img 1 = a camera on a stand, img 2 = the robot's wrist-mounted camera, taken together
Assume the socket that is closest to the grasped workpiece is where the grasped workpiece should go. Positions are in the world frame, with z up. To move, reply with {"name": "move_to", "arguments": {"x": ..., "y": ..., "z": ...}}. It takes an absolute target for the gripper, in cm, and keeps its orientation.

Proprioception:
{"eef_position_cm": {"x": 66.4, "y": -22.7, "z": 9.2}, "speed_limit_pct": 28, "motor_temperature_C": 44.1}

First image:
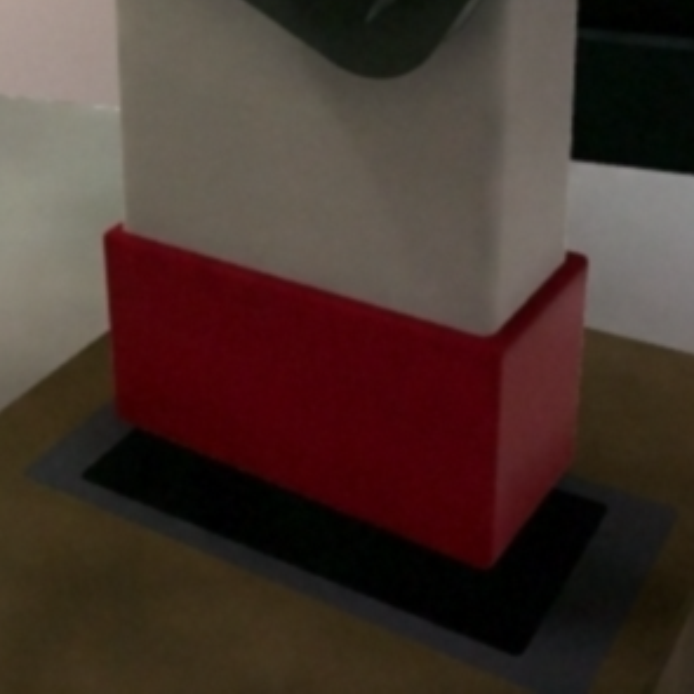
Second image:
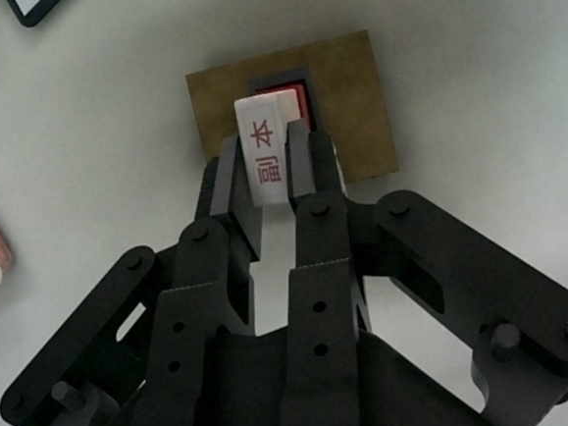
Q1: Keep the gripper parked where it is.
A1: {"name": "move_to", "arguments": {"x": 66.4, "y": -22.7, "z": 9.2}}
